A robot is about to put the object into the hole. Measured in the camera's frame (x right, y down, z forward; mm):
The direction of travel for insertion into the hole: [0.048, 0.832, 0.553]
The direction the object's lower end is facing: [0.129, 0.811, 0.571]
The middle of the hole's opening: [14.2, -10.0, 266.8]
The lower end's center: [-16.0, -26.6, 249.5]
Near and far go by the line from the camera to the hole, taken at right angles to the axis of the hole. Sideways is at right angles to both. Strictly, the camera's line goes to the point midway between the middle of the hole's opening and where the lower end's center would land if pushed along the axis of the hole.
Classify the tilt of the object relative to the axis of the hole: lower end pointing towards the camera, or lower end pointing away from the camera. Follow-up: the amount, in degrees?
1° away
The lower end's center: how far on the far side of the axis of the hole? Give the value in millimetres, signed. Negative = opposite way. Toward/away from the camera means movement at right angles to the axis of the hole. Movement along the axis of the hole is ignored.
-4.3
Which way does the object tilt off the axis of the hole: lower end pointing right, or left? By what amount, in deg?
5° right
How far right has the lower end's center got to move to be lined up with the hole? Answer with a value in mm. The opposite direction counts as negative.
29.2
